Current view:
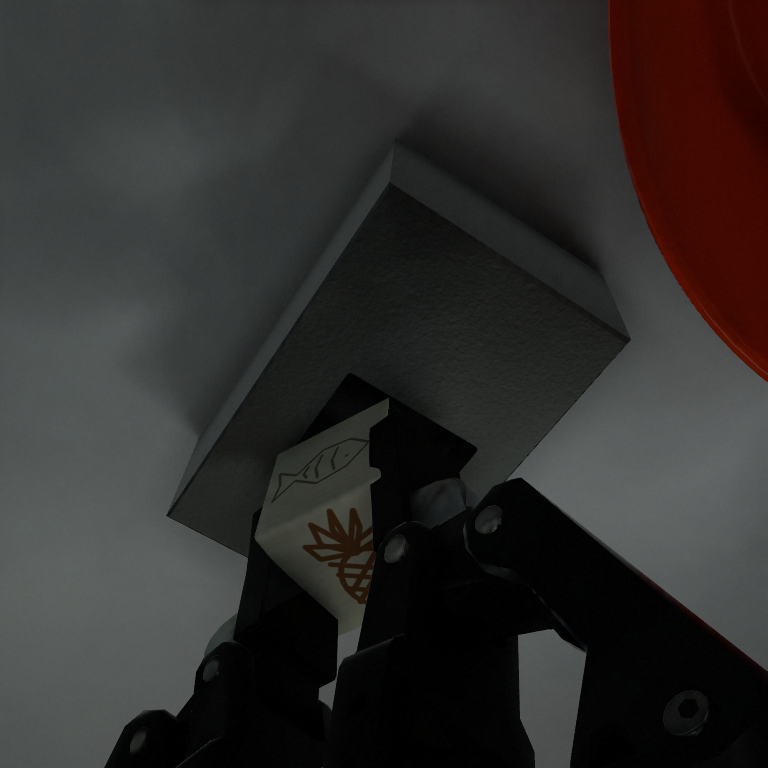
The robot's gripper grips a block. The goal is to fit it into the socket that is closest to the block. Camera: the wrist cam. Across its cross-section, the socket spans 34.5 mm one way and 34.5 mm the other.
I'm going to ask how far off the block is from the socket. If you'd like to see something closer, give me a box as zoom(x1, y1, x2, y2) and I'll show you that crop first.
zoom(80, 200, 520, 640)
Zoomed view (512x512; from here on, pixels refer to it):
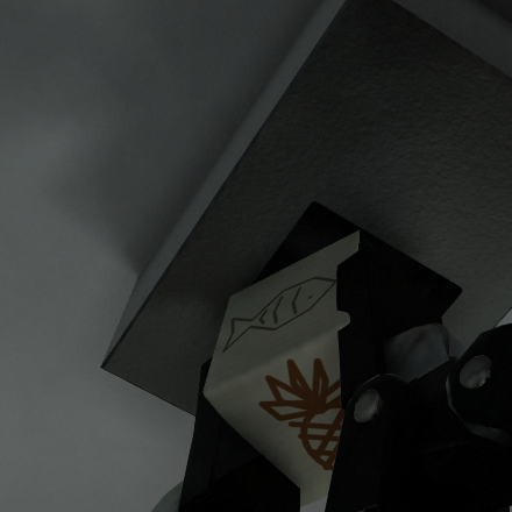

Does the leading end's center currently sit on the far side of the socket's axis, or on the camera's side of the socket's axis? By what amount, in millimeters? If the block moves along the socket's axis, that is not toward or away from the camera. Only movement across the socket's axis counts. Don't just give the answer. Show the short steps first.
Leading end at [335, 319], socket at [341, 307]
Gap along the axis ≈ 1.1 mm
Pushed straight in, it lands at [335, 316]
Its miss has a component of 9.5 px away from the camera
Scale that way ≈ 4.23 px/mm
Offset = 9.5 / 4.23 = 2.2 mm
Answer: Far side, 2.2 mm

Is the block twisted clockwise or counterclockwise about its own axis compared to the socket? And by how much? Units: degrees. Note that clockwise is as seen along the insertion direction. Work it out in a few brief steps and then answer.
Across its leading end, its midline runs from [271, 351] to [402, 287]
Matched to the socket, that would run from [295, 371] to [378, 265]
So it's rolled about 25° clockwise
Answer: Clockwise, 25°

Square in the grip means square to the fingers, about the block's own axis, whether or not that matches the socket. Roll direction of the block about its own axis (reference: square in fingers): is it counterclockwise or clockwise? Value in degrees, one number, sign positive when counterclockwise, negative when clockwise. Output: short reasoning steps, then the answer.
Across its leading end, its midline runs from [271, 351] to [402, 287]
Square in the fingers, that would run from [277, 358] to [396, 279]
So it's rolled about 8° clockwise
Answer: -8

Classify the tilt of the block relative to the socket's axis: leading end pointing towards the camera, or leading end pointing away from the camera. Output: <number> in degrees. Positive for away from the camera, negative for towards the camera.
1

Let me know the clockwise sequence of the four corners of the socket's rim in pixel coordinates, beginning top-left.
[313, 199], [465, 289], [366, 404], [221, 326]

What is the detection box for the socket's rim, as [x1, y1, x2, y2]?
[221, 199, 465, 404]

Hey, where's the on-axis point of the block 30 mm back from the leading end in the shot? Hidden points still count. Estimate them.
[322, 418]

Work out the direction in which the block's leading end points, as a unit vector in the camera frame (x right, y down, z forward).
[0.06, -0.47, 0.88]

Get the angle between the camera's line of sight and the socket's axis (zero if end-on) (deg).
34°

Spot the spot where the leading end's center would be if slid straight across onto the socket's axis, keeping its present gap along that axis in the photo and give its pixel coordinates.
[341, 311]
